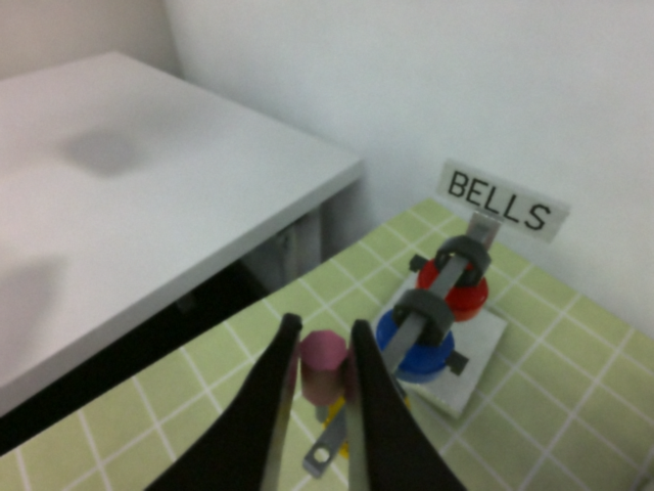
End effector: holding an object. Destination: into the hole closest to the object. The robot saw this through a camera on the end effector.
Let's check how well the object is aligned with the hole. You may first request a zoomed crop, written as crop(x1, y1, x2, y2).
crop(260, 360, 390, 490)
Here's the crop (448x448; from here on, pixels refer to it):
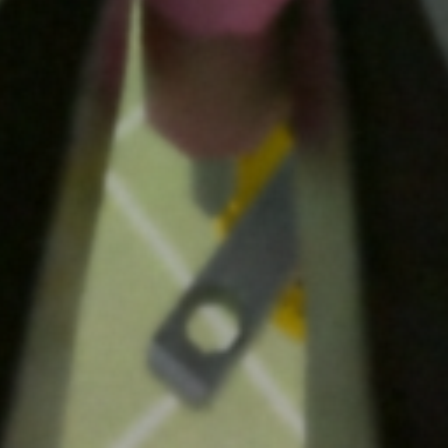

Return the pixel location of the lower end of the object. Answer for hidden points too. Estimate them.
[212, 210]

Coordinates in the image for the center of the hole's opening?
[213, 319]

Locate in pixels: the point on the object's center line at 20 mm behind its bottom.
[214, 120]

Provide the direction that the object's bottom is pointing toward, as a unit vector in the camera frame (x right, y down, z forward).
[-0.02, 0.77, 0.63]

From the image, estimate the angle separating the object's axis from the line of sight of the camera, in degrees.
25.7

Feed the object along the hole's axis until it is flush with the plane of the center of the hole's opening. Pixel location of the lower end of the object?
[212, 237]

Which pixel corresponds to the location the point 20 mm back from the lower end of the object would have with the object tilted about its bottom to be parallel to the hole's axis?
[213, 143]

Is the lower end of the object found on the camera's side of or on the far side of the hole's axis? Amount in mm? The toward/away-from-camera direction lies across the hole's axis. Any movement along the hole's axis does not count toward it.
8.9 mm to the far side

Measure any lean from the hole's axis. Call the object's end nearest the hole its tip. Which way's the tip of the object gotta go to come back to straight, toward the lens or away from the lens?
Away
